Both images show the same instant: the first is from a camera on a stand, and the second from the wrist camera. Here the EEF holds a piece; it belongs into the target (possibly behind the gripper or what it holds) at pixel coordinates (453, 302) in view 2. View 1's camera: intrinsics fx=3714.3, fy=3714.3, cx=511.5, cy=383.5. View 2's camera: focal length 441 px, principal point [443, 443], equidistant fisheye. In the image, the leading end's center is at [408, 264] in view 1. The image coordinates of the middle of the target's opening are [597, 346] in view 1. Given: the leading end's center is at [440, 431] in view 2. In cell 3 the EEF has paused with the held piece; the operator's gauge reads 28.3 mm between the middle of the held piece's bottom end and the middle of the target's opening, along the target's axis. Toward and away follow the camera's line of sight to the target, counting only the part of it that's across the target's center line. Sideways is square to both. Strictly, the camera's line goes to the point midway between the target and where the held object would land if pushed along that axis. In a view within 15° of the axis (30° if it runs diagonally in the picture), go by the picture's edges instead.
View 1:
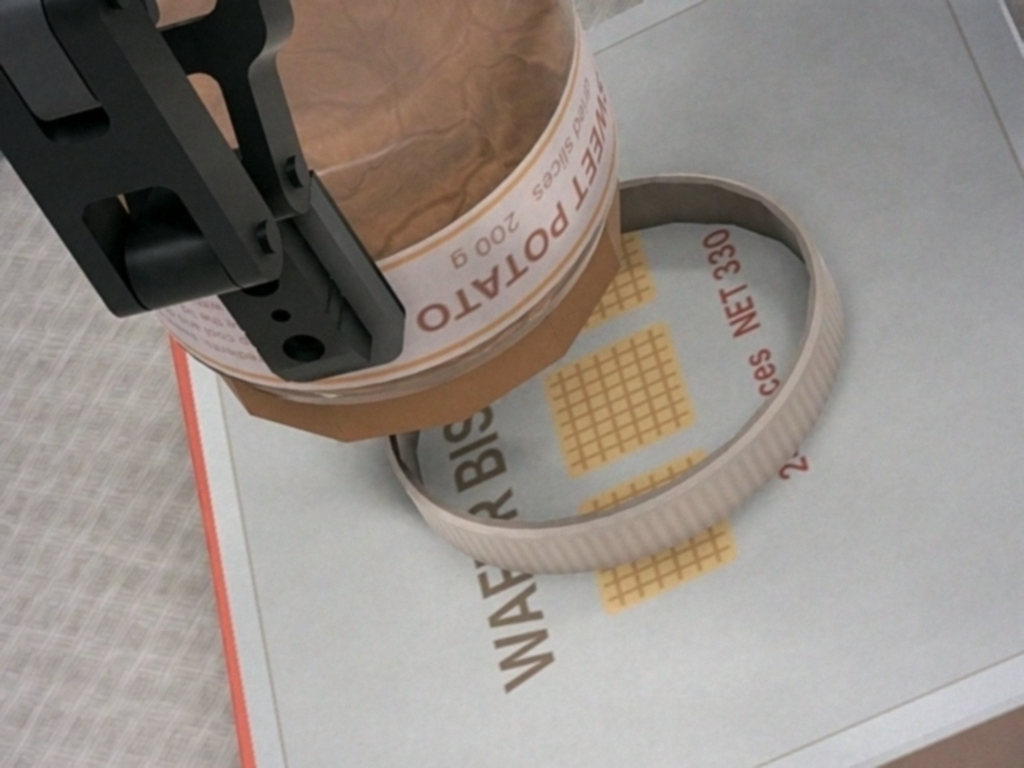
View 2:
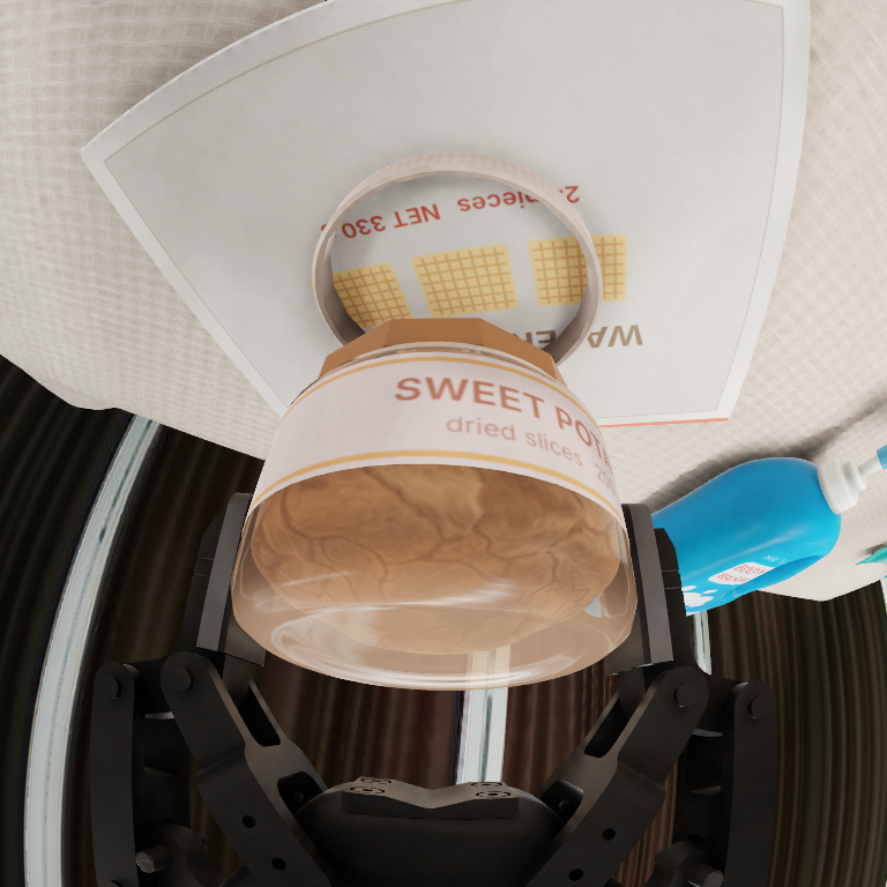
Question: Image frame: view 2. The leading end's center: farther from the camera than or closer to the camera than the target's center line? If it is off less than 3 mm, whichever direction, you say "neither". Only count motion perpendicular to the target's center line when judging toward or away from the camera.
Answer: Farther

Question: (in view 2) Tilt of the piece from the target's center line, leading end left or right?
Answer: Left

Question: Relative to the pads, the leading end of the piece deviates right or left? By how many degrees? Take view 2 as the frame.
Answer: 0°

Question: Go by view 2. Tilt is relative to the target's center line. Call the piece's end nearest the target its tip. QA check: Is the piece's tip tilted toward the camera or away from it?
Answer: The tip is tilted 8° away from the camera.
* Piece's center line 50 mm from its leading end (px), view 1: [315, 60]
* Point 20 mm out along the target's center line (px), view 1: [551, 267]
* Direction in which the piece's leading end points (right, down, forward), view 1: [0.27, 0.62, 0.73]
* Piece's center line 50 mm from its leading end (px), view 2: [433, 603]
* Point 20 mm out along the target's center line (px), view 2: [447, 351]
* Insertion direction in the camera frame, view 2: [0.10, -0.83, 0.55]
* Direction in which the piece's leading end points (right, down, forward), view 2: [0.03, -0.75, 0.66]
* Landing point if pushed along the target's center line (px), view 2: [449, 359]
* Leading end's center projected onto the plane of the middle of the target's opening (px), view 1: [475, 373]
